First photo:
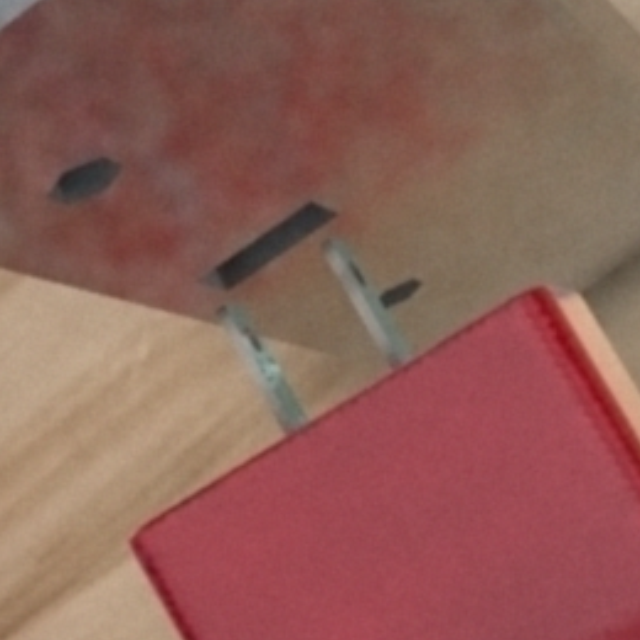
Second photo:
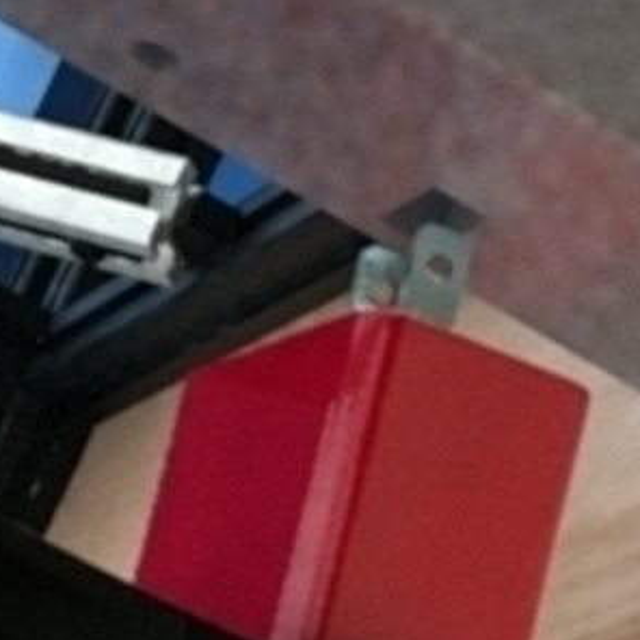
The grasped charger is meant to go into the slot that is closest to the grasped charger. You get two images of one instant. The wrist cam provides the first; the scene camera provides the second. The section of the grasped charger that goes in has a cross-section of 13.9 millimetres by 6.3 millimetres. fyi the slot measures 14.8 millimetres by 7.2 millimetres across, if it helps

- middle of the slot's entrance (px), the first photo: x=267, y=247
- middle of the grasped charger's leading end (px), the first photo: x=278, y=273
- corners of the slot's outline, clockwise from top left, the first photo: x=194, y=282, x=310, y=201, x=340, y=214, x=227, y=291
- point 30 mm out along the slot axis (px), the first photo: x=403, y=502
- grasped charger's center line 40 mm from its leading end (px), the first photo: x=479, y=619
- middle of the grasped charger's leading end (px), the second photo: x=418, y=242
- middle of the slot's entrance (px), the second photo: x=433, y=219
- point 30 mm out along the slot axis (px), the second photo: x=326, y=462
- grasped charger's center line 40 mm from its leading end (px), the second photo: x=328, y=596
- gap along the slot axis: 3.2 mm
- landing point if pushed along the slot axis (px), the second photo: x=429, y=217
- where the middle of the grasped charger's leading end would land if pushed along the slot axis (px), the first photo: x=265, y=247

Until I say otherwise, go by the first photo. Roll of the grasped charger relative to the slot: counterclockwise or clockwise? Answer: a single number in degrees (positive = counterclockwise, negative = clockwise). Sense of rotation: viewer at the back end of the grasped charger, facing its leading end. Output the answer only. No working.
-4.1

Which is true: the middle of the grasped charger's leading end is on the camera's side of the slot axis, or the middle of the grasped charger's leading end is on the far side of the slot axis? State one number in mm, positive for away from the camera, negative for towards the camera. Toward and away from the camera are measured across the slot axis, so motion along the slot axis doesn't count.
-0.4

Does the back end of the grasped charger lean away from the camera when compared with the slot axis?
yes

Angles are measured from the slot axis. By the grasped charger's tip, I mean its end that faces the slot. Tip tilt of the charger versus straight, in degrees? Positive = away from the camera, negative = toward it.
-9.6°

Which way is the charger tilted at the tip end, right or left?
Left

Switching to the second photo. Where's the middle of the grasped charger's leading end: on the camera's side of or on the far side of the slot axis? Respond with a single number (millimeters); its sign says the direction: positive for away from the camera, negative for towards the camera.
0.0

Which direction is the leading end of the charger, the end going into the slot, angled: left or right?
left

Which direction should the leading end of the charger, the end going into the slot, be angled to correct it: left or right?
right
